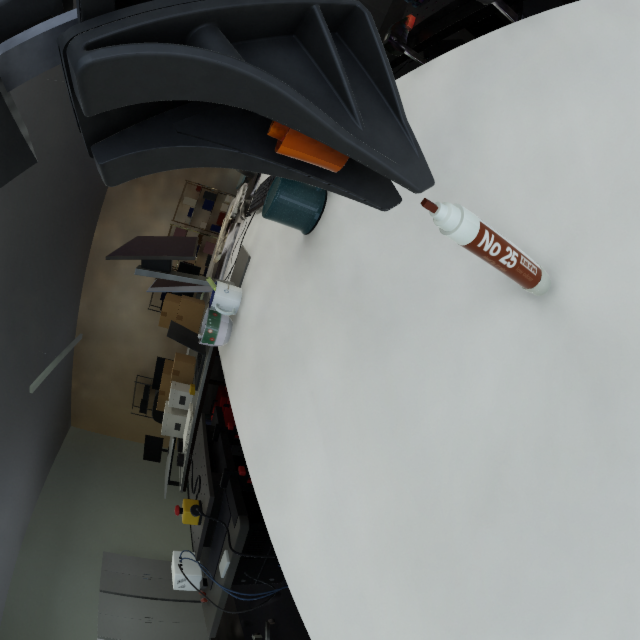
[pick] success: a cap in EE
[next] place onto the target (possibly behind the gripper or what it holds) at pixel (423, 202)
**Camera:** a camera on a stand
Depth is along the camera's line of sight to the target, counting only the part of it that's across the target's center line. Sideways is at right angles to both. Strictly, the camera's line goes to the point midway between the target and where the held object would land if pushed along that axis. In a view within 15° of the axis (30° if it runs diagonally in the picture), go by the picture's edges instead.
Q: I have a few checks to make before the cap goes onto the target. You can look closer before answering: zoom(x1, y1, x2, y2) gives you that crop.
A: zoom(270, 60, 530, 320)
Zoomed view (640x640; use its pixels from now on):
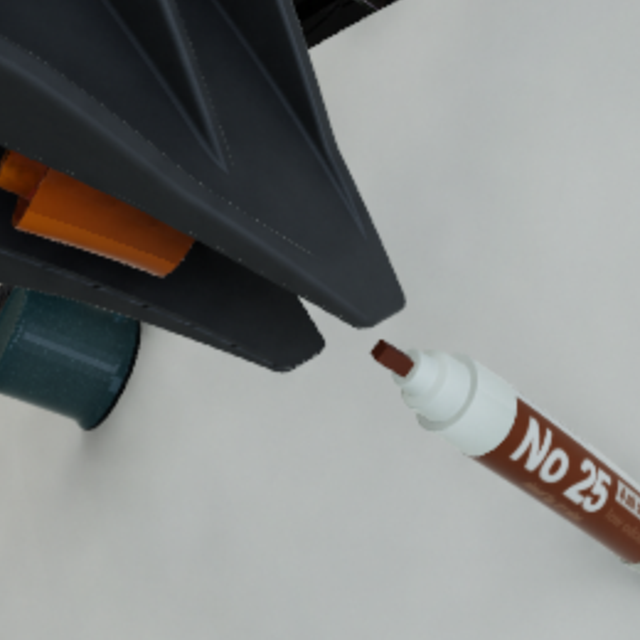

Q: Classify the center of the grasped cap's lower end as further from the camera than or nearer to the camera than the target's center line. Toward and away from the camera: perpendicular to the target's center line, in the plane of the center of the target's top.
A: Nearer

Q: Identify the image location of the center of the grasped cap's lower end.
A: [180, 233]

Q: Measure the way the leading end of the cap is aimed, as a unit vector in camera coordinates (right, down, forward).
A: [0.88, 0.24, 0.42]
